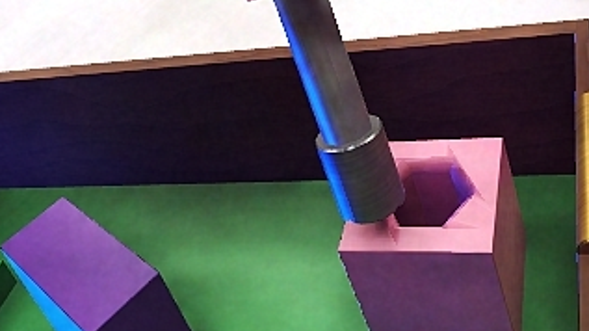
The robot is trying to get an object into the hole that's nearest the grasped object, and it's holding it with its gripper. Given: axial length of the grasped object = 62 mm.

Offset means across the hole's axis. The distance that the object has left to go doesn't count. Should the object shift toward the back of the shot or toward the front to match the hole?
Toward the back
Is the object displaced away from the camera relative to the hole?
No
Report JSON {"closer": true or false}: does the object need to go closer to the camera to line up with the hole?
{"closer": false}
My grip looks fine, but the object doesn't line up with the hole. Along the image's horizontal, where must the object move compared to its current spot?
To the right of it.
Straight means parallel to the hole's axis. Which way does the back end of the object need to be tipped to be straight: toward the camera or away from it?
The back end needs to be tipped toward the camera.
